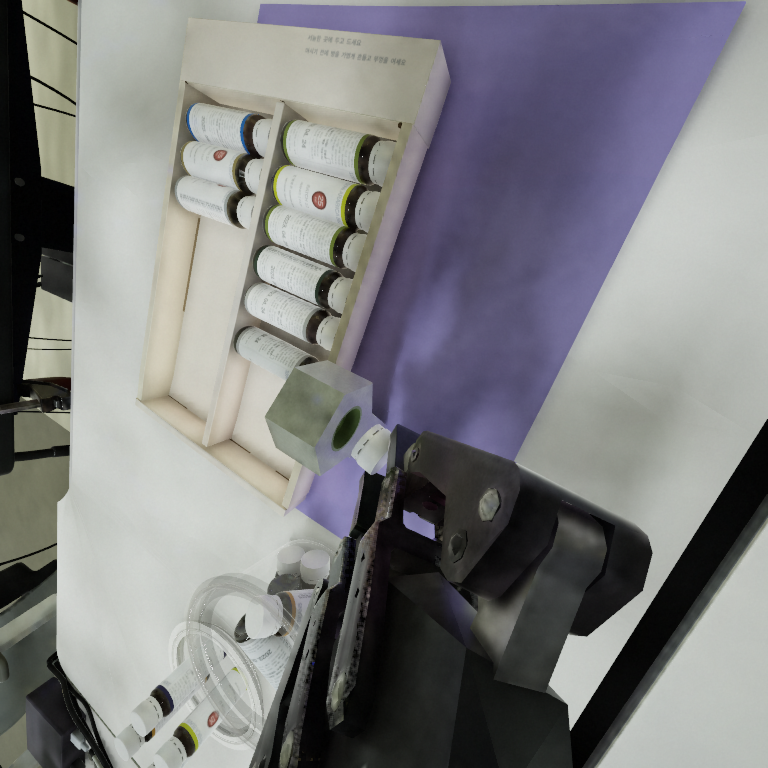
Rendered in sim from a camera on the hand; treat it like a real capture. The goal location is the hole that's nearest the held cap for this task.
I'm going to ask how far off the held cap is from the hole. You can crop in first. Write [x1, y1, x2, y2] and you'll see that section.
[310, 390, 420, 500]
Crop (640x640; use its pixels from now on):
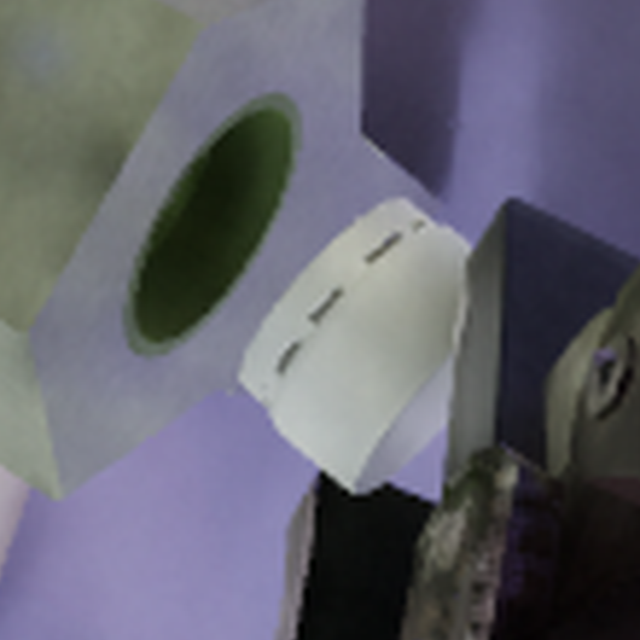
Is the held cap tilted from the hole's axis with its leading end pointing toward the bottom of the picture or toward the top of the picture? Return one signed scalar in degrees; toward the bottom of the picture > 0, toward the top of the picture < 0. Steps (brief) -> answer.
Leading end at [325, 291]
10 mm back along its center line: [412, 370]
If it were straight, that would be at [424, 348]
The difference has a component of 25.2 px toward the bottom of the picture
At about 12.21 px/mm, that's 25.2 / 12.21 = 2.1 mm
Its tail end leans asin(2.1 / 10) = 12° that way, so its leading end points toward the top of the picture
So: -12
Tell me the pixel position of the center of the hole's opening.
[216, 225]
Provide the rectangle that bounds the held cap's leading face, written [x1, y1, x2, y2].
[239, 197, 408, 385]
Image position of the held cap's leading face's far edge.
[351, 304]
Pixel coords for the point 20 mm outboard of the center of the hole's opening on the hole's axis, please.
[410, 336]
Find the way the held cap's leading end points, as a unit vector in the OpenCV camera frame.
[-0.74, -0.60, 0.30]
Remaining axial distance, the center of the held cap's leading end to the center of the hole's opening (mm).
11.6 mm
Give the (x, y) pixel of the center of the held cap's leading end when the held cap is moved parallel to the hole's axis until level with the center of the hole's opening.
[215, 228]
